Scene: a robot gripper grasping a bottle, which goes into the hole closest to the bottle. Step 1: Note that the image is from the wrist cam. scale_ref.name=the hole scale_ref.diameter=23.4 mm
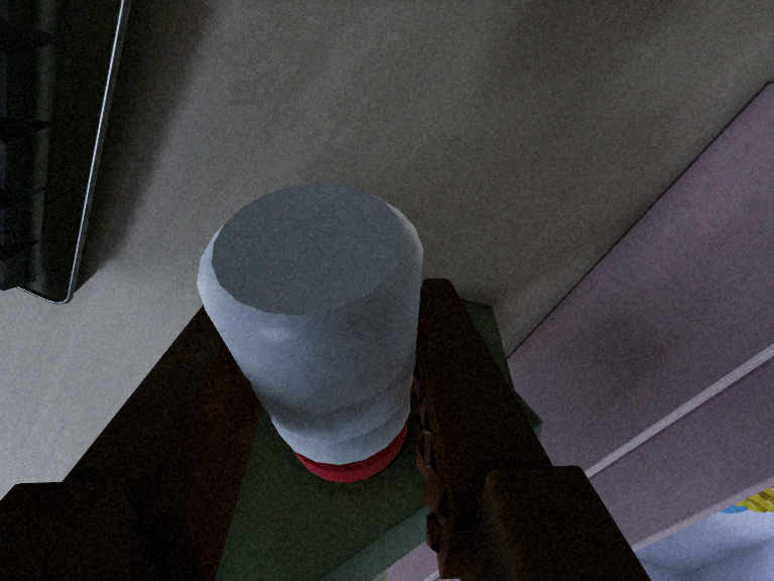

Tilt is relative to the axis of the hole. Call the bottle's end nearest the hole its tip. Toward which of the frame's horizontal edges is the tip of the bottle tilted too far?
Toward the bottom edge

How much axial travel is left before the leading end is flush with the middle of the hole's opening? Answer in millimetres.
5 mm

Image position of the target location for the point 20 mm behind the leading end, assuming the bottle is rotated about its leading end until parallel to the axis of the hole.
(308, 370)

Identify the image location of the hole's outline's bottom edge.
(351, 482)

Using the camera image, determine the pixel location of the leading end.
(349, 421)

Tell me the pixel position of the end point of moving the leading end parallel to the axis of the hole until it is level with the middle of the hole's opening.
(356, 430)

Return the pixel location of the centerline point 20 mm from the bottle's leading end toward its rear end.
(337, 365)

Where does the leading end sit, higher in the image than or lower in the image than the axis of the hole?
lower

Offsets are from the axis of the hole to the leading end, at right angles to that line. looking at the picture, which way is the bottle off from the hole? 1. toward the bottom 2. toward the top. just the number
1

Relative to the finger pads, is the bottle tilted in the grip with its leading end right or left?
right

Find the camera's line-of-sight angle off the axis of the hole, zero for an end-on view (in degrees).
27

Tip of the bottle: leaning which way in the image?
Left

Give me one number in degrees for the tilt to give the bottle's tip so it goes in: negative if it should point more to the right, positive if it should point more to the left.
-12°

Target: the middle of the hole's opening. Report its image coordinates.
(355, 416)

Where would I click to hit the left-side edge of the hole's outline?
(297, 421)

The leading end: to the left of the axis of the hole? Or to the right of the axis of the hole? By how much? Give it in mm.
0 mm

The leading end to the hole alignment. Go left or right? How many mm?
0 mm

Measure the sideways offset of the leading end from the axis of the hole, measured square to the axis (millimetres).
3
